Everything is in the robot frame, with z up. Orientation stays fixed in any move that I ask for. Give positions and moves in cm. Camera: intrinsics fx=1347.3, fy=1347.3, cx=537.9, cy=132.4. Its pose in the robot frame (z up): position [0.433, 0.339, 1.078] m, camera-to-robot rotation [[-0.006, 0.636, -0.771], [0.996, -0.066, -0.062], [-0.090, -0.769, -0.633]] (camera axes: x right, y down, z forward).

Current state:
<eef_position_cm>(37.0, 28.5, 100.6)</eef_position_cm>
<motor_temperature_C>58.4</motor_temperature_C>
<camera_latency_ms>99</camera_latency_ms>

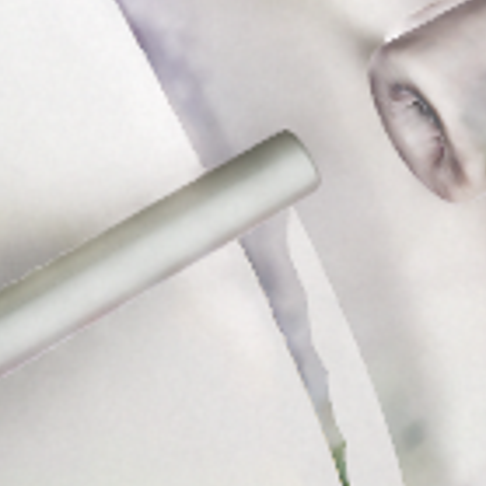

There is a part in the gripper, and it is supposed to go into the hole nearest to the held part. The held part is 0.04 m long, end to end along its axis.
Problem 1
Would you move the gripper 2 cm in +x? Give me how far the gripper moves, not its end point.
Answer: (2.0, 0.0, 0.0)
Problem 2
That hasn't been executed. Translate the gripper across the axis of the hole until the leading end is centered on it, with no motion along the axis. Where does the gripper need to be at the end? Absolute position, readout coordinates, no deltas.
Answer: (37.6, 29.0, 100.9)
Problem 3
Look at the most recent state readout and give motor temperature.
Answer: 58.4 C
